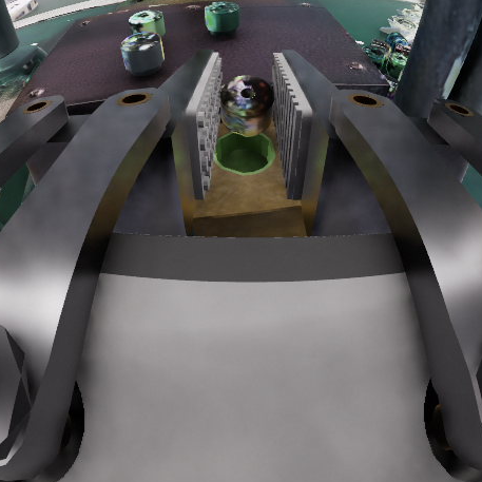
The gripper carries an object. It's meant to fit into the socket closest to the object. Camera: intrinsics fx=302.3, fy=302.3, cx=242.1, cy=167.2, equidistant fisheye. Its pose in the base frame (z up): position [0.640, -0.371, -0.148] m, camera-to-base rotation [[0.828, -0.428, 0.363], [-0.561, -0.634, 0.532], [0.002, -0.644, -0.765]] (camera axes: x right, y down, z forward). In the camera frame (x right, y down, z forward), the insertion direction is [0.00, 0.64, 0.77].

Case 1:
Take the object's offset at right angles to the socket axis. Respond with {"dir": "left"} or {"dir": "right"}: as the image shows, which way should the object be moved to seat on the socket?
{"dir": "left"}
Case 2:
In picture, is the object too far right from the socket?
Yes
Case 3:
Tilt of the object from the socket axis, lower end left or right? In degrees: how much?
0°
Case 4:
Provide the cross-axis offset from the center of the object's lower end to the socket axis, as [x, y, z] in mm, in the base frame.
[-6.8, -8.1, 0.0]
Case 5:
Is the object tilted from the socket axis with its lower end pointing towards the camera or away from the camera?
away
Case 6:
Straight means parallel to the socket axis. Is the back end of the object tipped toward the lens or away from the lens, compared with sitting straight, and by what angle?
Toward the lens, 12°
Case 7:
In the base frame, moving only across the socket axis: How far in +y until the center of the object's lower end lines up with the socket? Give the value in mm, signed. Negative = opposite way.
-8
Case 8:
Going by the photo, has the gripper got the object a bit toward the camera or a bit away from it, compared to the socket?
A bit away from the camera, 11 mm.
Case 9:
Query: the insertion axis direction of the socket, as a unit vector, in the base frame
[0.00, 0.00, -1.00]
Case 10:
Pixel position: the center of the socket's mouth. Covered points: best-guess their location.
(244, 150)
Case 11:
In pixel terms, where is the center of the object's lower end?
(246, 122)
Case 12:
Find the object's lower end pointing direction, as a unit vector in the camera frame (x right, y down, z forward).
[0.00, 0.47, 0.88]
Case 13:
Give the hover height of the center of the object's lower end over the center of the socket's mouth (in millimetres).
4
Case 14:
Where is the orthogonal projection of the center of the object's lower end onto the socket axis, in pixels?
(244, 142)
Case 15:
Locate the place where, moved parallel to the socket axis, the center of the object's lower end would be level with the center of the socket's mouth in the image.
(246, 130)
